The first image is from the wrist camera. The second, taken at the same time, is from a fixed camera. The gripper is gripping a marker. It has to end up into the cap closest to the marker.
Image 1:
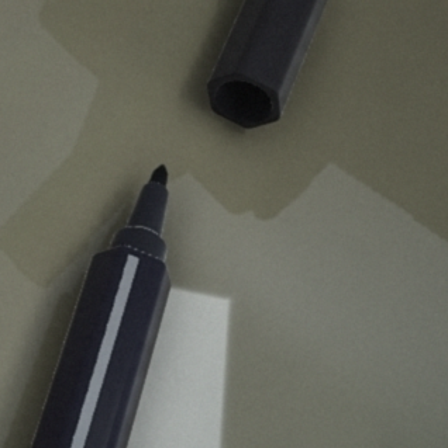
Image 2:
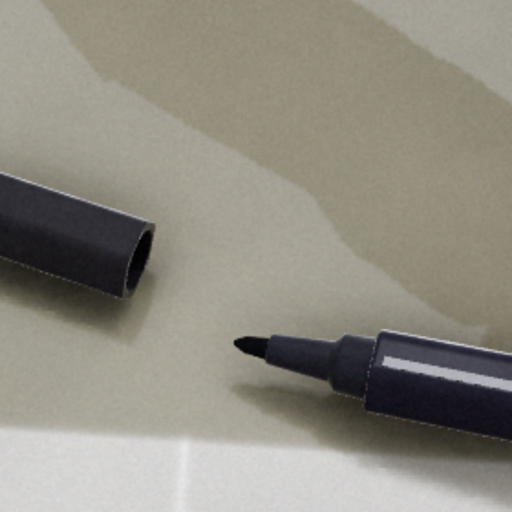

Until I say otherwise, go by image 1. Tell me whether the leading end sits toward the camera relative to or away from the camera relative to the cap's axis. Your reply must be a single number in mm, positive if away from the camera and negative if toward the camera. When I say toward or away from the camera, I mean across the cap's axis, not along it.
-1
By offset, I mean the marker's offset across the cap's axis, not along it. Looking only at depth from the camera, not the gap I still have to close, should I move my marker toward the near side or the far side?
Toward the far side.
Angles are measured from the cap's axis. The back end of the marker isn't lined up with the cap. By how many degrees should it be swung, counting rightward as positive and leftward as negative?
-6°
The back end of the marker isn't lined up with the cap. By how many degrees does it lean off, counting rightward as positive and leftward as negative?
+6°
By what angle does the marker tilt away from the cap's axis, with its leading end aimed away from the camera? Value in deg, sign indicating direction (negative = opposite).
5
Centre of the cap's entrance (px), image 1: (243,102)
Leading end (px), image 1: (163,164)
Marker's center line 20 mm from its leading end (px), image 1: (127,285)
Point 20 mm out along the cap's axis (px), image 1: (195,215)
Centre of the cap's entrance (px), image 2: (138,260)
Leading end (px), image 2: (233,342)
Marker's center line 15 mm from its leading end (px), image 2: (352,365)
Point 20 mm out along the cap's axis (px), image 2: (285,309)
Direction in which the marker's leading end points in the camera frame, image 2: [-0.96, -0.19, 0.22]
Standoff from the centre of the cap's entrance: 15 mm
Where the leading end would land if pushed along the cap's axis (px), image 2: (118,302)
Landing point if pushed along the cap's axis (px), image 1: (201,78)
